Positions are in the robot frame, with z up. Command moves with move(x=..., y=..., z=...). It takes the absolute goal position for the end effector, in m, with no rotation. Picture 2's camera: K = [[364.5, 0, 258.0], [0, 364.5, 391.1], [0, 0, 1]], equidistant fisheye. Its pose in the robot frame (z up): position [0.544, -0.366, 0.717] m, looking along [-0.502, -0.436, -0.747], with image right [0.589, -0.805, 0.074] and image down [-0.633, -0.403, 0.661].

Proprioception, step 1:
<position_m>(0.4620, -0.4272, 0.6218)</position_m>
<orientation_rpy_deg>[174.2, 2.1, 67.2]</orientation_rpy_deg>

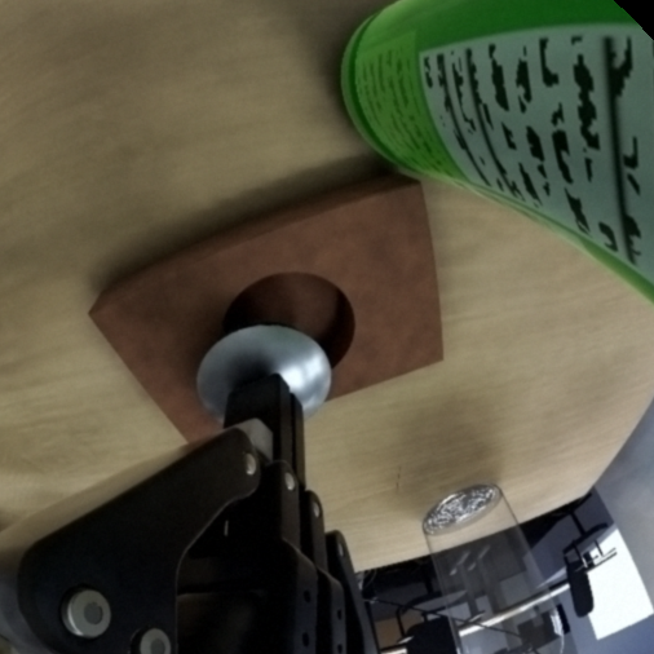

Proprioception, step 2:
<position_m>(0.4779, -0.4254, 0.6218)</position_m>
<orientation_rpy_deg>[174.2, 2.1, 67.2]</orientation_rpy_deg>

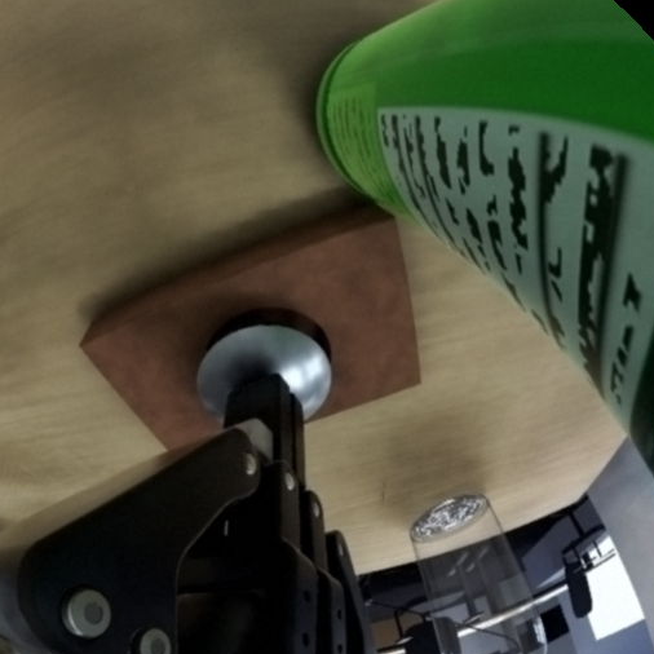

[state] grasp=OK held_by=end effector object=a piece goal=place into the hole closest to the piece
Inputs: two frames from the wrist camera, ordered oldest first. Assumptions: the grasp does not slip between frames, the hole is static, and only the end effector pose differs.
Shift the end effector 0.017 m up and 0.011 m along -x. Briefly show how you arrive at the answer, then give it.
Now at (0.4779, -0.4254, 0.6218)
Move by (-0.0110, 0.0000, 0.0170)
x: 0.4779 - 0.0110 = 0.4669
y: -0.4254 + 0.0000 = -0.4254
z: 0.6218 + 0.0170 = 0.6388
Answer: move(x=0.4669, y=-0.4254, z=0.6388)
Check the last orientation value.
[174.2, 2.1, 67.2]
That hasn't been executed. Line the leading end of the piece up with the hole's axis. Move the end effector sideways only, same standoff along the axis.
move(x=0.4791, y=-0.4278, z=0.6218)
